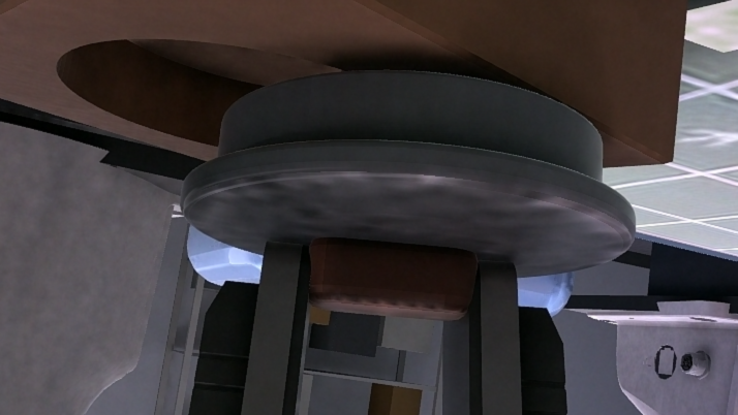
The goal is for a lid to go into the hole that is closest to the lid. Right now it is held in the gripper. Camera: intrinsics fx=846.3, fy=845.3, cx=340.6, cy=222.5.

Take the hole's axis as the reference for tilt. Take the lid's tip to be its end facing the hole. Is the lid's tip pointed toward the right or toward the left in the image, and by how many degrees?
Toward the left, 3°

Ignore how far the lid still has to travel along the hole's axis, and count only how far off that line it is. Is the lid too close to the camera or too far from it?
Too close

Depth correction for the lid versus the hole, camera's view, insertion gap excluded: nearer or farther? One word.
farther

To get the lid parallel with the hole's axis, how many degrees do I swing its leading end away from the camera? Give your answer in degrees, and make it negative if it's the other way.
-5

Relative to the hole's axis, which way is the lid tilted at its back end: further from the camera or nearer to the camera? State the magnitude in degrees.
Nearer, 5°

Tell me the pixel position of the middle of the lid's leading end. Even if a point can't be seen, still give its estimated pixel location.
[408, 145]

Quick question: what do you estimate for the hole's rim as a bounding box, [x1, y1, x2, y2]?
[56, 39, 447, 163]

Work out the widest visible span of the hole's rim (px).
397 px

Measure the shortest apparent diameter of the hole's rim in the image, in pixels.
103 px

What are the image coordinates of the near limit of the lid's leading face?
[441, 71]

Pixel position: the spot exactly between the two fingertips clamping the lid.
[382, 319]

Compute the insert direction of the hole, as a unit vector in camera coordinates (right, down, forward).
[0.15, -0.98, 0.14]

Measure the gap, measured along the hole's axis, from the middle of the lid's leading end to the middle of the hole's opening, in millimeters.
5.2 mm

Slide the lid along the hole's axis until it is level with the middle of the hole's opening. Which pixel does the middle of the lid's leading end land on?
[413, 109]

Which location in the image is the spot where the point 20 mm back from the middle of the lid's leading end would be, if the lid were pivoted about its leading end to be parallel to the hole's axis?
[388, 287]
